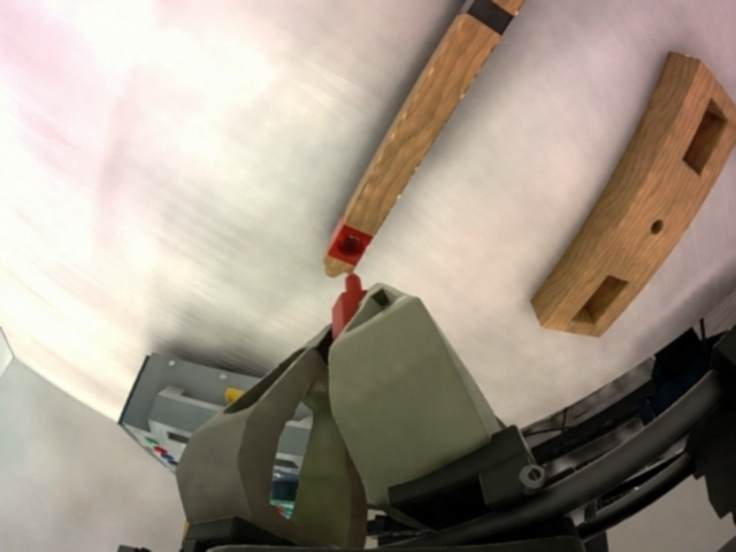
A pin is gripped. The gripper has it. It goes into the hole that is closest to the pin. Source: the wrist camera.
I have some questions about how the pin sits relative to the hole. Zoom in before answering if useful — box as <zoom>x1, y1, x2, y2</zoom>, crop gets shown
<zoom>290, 220, 420, 350</zoom>
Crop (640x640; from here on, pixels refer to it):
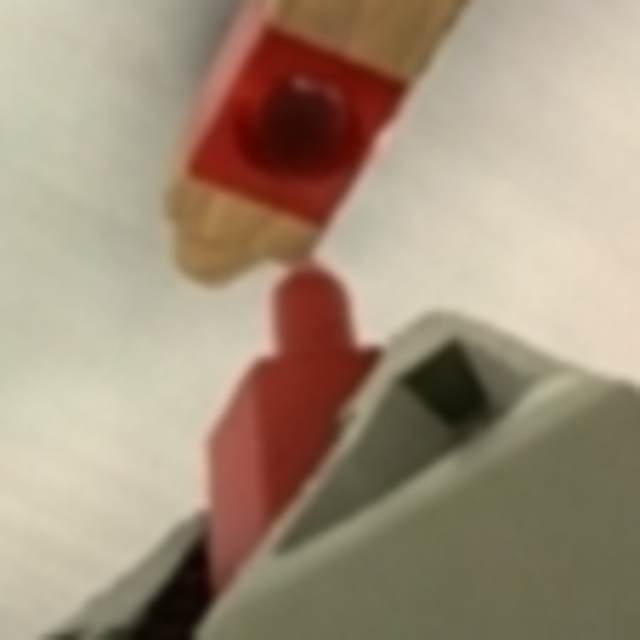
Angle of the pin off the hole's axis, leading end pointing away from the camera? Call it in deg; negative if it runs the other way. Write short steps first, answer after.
If it were straight, the pin would be seen about 41° from end-on
It's seen about 34° from end-on
Its tail end leans 41 - 34 = 7° nearer to the camera, so its leading end points further from the camera
Answer: 7
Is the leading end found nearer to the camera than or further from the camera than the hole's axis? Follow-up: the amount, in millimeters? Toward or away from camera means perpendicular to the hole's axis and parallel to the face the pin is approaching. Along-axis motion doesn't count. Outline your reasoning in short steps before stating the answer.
Leading end at [306, 271], hole at [297, 131]
Gap along the axis ≈ 18.8 mm
Pushed straight in, it lands at [318, 146]
Its miss has a component of 12.9 px further from the camera
Scale that way ≈ 8.25 px/mm
Offset = 12.9 / 8.25 = 1.6 mm
Answer: further, 1.6 mm
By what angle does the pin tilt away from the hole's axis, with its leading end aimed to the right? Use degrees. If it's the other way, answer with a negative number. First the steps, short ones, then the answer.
Leading end at [306, 271]
20 mm back along its center line: [324, 413]
If it were straight, that would be at [290, 435]
The difference has a component of 30.8 px to the right
At about 12.6 px/mm, that's 30.8 / 12.6 = 2.4 mm
Its tail end leans asin(2.4 / 20) = 7° that way, so its leading end points to the left
Answer: -7
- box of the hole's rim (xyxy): [239, 83, 356, 177]
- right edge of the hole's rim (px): [356, 137]
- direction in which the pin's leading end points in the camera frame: [-0.11, -0.56, 0.82]
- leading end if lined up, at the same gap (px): [283, 255]
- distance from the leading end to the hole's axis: 2.7 mm
